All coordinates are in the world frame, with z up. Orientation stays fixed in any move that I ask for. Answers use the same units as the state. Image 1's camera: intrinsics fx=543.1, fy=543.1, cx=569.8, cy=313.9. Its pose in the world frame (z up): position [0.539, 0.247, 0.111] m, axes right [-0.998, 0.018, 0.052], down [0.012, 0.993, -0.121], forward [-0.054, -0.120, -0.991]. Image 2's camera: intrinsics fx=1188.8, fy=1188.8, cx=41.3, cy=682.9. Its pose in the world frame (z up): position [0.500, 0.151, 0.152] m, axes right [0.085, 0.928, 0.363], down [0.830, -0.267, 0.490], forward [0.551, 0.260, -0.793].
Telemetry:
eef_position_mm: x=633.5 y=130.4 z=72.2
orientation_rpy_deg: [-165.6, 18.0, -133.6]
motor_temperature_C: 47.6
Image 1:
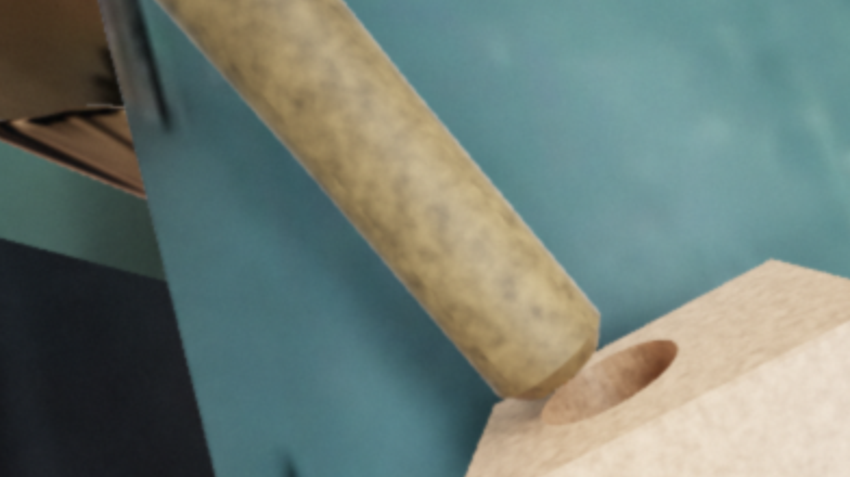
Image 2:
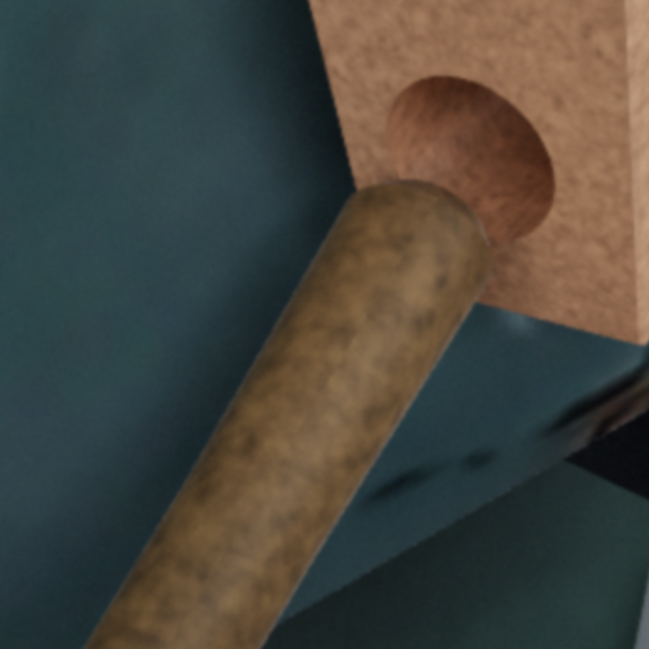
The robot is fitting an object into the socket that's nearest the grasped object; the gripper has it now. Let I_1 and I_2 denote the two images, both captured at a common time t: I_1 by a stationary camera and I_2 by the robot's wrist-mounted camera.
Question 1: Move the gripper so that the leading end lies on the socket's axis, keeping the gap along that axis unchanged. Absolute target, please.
x=628.9 y=129.0 z=76.4
